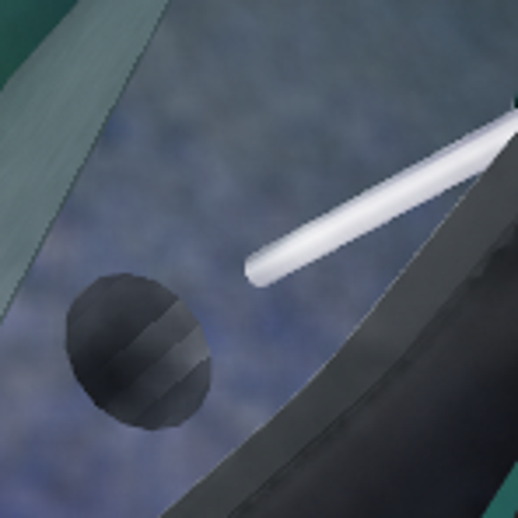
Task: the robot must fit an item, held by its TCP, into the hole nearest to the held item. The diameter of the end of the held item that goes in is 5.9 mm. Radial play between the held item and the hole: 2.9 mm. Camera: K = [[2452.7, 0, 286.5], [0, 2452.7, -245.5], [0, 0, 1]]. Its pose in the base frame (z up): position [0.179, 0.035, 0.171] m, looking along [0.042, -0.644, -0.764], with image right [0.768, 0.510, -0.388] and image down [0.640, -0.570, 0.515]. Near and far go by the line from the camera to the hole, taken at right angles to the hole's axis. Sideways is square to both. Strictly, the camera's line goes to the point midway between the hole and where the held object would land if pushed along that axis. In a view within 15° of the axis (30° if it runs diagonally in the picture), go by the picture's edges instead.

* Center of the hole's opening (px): [139, 350]
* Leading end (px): [255, 272]
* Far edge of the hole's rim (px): [189, 307]
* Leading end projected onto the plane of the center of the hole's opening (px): [186, 331]
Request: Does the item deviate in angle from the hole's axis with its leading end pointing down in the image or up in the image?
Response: Up
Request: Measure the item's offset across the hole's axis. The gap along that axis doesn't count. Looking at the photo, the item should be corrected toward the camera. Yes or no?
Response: Yes
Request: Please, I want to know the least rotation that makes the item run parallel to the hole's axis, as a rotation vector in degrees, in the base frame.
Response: [-4, 0, 7]
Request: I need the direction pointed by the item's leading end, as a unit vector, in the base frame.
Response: [-0.12, -0.99, -0.07]
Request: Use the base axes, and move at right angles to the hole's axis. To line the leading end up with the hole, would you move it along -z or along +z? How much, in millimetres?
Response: +z, 3.9 mm
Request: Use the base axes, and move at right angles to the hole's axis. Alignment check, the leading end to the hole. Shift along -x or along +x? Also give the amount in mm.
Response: -x, 2.2 mm
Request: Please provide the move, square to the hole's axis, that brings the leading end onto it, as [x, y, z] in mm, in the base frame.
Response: [-2.2, 0.0, 3.9]
